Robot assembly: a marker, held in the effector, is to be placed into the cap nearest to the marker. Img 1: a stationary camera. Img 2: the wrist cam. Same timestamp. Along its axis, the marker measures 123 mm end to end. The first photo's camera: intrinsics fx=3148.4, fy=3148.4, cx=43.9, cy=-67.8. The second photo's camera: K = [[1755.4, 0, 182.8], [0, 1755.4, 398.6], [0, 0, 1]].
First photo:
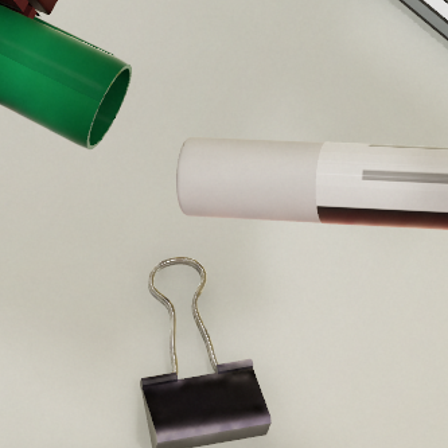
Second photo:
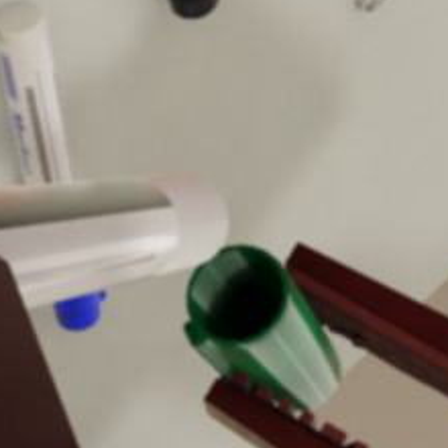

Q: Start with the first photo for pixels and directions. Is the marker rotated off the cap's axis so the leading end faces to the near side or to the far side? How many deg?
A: 6° to the far side
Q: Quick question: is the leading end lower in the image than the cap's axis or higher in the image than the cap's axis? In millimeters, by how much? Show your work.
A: Leading end at (185, 176), cap at (109, 107)
Gap along the axis ≈ 15.8 mm
Pushed straight in, it lands at (103, 135)
Its miss has a component of 28.7 px toward the bottom of the picture
Scale that way ≈ 5.93 px/mm
Offset = 28.7 / 5.93 = 4.8 mm
Final answer: 4.8 mm lower
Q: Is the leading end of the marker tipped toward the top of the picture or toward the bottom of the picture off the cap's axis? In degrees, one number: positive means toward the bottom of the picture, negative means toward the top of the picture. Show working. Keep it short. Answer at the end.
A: Leading end at (185, 176)
30 mm back along its center line: (360, 184)
If it were straight, that would be at (345, 254)
The difference has a component of 69.4 px toward the top of the picture
At about 6.04 px/mm, that's 69.4 / 6.04 = 11.5 mm
Its back end leans asin(11.5 / 30) = 23° that way, so its leading end points toward the bottom of the picture
Final answer: 23
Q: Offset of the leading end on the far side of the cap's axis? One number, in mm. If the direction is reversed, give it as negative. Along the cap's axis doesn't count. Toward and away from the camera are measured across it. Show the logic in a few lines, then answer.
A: The first photo: leading end at (185, 176), cap at (109, 107)
The second photo: leading end at (185, 220), cap at (236, 294)
Let g be the gap along the axis, d the offset away from the first photo's camera, and s the offset downward in the first photo
s ≈ 4.8 mm
In the first photo it looks 16.5 mm out along the axis: 0.98 g + 0.22 d = 16.5
In the second photo it looks 12.8 mm out along the axis: 0.41 g + 0.76 d + 0.5 s = 12.8
Solving: g = 15.7 mm, d = 5.2 mm
Final answer: 5.2
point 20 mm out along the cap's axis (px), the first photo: (215, 158)
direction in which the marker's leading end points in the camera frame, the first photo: [-0.95, -0.02, 0.31]
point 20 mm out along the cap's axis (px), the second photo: (199, 250)
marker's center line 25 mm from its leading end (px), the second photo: (126, 230)
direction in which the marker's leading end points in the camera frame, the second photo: [0.31, -0.15, 0.94]
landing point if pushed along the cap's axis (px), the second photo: (215, 257)
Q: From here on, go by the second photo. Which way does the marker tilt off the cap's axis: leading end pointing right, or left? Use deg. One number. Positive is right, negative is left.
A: 2
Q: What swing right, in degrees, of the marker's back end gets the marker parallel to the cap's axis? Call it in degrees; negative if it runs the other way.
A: 2
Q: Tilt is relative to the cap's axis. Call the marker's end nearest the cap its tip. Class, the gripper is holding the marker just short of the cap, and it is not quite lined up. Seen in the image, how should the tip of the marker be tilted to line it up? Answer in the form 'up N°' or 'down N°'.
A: down 23°
